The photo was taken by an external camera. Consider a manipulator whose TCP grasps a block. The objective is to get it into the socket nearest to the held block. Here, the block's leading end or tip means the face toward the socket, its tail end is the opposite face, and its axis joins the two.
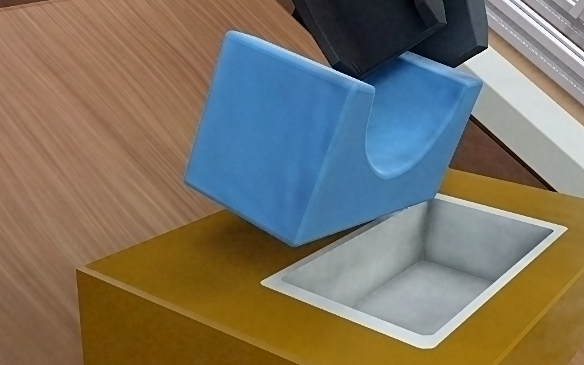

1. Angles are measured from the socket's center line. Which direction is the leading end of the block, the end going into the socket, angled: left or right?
left
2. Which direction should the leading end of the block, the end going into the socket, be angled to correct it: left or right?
right
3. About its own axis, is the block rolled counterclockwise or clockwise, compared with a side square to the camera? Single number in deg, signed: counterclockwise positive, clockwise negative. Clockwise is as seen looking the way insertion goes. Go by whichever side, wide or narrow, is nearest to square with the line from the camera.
-27
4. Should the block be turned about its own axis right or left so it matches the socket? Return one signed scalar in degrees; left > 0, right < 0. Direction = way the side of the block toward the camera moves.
1
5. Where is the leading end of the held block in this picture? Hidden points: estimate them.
(321, 192)
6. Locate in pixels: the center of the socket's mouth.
(429, 252)
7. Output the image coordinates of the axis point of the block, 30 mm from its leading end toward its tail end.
(363, 59)
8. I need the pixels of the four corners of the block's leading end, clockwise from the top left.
(176, 184), (339, 154), (437, 199), (294, 250)
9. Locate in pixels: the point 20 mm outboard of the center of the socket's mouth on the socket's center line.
(439, 166)
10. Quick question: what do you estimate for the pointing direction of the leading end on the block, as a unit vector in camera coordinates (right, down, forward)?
[-0.26, 0.88, 0.39]
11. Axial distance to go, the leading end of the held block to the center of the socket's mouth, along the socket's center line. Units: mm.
12 mm
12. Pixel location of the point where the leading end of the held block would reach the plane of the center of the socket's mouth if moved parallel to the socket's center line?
(318, 245)
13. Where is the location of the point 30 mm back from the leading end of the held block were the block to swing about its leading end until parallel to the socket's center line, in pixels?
(329, 53)
